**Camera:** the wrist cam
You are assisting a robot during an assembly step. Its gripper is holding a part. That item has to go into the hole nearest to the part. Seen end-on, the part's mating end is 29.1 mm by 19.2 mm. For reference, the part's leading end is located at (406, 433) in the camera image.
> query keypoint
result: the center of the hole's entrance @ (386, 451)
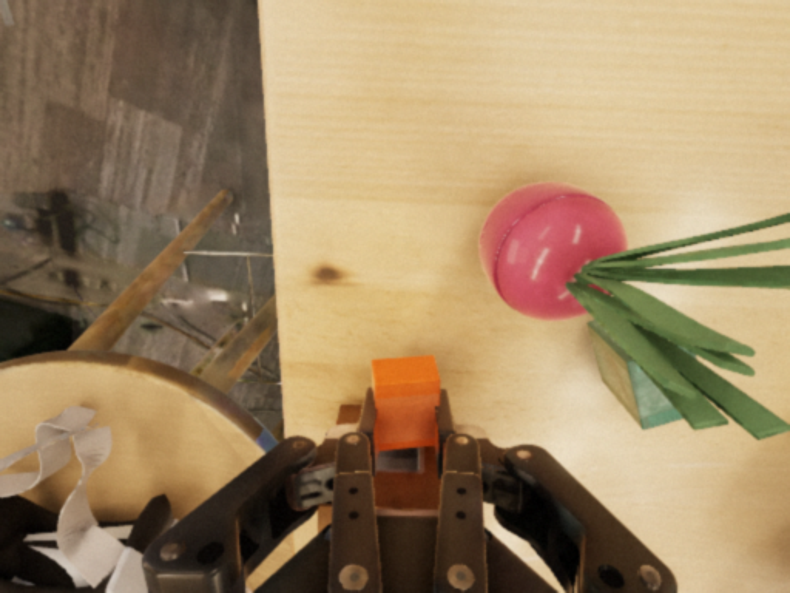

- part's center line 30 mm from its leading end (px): (406, 382)
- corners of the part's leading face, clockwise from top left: (374, 421), (432, 417), (440, 446), (377, 452)
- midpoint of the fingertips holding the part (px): (407, 404)
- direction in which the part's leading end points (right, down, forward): [0.01, 0.90, 0.45]
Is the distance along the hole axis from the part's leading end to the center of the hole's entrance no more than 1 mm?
no
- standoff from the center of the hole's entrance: 7 mm
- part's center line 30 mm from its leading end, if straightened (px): (410, 378)
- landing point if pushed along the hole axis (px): (405, 445)
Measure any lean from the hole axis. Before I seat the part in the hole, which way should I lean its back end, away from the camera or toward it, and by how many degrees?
Away from the camera, by 6 degrees.
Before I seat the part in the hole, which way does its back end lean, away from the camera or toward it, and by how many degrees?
Toward the camera, by 6 degrees.
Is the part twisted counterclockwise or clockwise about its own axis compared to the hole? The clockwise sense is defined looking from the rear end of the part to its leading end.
counterclockwise
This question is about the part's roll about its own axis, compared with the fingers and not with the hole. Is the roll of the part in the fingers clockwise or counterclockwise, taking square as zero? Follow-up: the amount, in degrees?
counterclockwise, 8 degrees
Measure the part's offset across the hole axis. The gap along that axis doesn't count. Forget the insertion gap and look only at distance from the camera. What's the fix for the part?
Move it toward the camera.
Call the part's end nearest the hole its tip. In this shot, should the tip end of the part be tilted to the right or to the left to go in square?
It should be tilted to the left.
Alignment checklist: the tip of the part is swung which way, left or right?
right
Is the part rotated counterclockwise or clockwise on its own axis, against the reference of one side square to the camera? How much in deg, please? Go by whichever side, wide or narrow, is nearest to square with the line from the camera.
counterclockwise, 8 degrees
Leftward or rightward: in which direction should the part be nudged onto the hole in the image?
Leftward
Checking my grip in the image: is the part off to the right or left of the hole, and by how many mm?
Right, 9 mm
